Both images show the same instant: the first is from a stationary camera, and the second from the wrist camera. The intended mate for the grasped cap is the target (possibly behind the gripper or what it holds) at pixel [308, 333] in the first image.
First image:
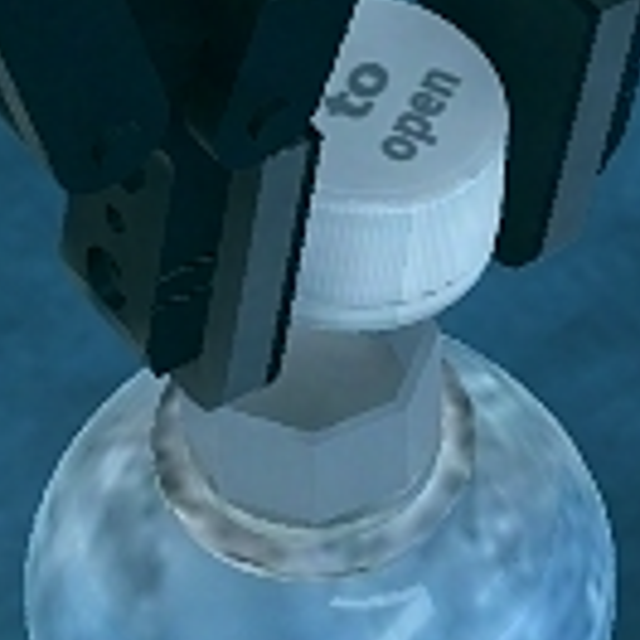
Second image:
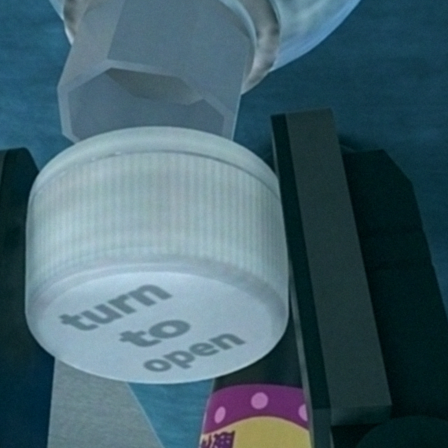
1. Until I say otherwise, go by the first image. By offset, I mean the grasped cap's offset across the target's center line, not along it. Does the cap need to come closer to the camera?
Yes.

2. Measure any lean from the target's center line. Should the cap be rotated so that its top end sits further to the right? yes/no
no

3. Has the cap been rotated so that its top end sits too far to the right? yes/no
yes

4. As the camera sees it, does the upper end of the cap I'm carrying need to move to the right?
No

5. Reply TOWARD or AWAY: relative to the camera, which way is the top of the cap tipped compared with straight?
AWAY

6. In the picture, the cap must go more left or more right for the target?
More left

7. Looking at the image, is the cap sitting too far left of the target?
No
